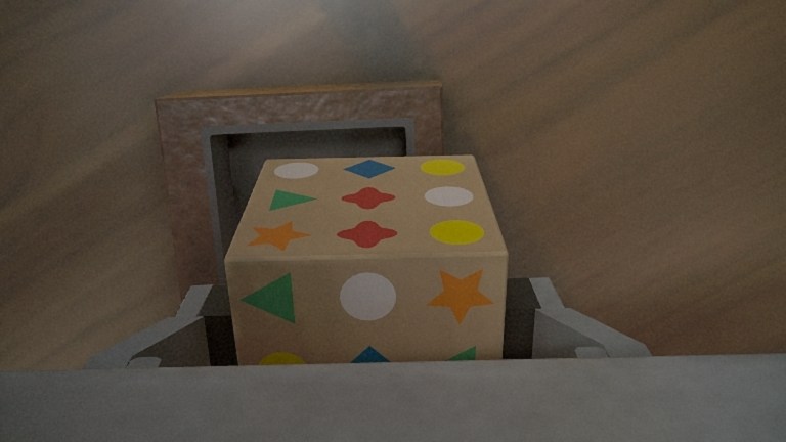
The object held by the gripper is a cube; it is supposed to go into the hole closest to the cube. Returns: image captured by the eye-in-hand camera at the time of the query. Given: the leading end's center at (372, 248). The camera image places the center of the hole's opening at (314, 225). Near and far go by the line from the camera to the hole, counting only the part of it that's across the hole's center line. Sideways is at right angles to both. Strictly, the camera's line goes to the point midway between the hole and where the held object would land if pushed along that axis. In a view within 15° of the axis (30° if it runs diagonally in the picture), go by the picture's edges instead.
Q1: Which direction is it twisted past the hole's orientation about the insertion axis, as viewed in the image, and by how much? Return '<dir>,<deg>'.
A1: clockwise,2
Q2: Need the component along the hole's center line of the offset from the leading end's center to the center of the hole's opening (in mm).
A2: 14.3 mm
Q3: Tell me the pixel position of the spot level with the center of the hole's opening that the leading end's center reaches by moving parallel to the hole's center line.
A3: (375, 234)
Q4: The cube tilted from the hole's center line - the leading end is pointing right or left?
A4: Left
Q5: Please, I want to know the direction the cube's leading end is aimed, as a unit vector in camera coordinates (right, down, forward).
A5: [-0.02, -0.43, 0.90]
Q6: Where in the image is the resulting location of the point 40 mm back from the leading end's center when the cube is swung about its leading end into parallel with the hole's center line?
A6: (361, 302)
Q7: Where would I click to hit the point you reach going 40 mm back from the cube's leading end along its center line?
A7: (371, 332)
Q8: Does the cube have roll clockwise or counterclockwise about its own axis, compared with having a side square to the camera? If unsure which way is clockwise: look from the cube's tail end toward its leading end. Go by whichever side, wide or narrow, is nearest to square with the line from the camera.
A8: Counterclockwise
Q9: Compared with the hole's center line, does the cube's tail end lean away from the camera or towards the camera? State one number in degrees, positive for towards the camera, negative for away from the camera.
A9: -9
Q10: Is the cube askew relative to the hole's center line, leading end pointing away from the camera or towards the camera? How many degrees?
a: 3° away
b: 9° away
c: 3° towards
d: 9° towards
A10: d
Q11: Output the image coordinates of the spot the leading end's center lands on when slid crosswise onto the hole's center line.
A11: (307, 239)
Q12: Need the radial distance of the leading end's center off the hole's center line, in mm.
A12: 18.2 mm
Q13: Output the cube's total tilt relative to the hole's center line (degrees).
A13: 11°
